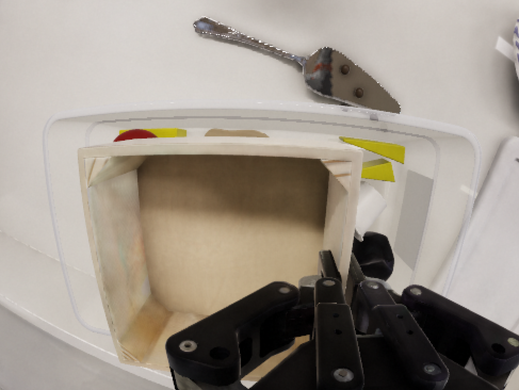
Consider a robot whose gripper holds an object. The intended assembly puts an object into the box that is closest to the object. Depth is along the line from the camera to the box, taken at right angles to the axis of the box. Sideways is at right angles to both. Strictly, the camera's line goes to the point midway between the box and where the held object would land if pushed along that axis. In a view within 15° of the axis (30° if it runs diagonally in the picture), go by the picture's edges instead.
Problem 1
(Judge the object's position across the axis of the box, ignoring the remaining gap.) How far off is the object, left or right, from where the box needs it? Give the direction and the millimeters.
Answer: 9.6 mm left
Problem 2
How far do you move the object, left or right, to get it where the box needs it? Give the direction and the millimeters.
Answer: 9.6 mm right
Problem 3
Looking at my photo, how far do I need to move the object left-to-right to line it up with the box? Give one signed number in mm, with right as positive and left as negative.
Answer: +9.6 mm
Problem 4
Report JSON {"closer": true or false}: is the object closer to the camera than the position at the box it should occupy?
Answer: {"closer": true}
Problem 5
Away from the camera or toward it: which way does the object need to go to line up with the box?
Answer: away
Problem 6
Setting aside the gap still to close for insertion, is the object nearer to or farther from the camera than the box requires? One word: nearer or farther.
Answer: nearer
